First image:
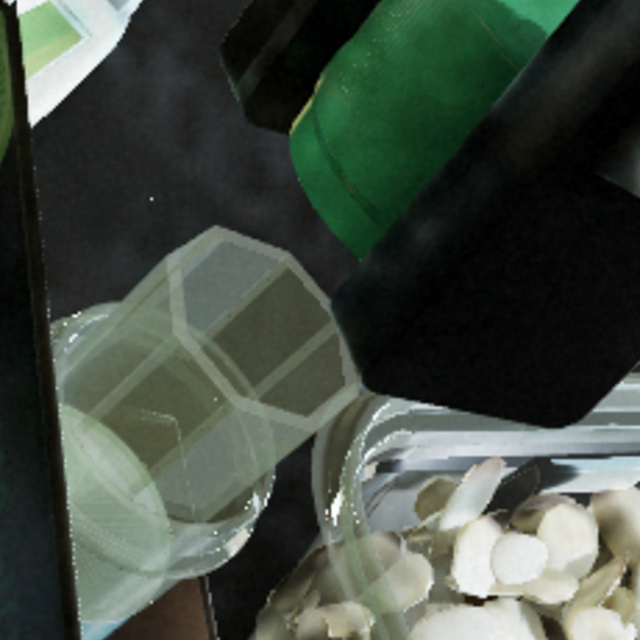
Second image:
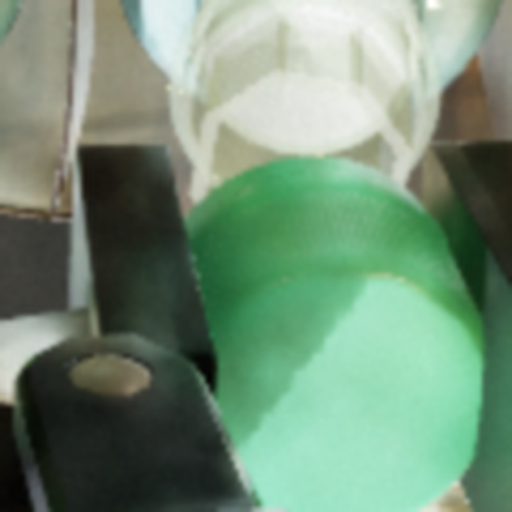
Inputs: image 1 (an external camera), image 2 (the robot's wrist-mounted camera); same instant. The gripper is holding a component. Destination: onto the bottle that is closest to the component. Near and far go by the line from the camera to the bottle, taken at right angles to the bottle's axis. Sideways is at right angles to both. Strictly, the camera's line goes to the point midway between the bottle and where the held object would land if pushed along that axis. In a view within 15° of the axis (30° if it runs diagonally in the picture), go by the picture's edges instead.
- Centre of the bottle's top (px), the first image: [263, 326]
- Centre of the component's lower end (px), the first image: [420, 212]
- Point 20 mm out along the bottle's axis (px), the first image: [415, 188]
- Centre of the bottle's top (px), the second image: [300, 173]
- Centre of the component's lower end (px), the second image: [302, 292]
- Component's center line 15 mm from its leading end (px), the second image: [329, 379]
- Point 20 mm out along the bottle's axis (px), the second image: [295, 273]
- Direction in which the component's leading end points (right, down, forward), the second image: [0.01, -0.26, 0.97]
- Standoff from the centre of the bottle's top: 17 mm
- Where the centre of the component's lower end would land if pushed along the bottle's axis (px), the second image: [306, 206]
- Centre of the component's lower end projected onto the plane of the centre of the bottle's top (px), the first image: [291, 326]
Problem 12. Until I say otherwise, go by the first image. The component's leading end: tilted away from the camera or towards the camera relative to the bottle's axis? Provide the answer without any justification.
Towards
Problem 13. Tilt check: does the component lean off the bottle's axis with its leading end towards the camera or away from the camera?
Towards
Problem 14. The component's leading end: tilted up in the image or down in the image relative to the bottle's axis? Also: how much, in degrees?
Down, 8°
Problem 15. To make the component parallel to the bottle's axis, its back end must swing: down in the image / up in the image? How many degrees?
Down, 8°
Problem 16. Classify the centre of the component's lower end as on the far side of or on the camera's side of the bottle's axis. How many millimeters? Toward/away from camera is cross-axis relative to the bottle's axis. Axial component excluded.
Far side, 3 mm
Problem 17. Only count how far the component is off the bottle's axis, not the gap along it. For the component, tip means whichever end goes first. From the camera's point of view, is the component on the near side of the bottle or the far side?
The far side.
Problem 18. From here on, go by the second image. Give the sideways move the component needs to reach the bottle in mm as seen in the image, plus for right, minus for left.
-1 mm
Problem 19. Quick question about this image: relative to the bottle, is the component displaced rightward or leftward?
It's displaced rightward.
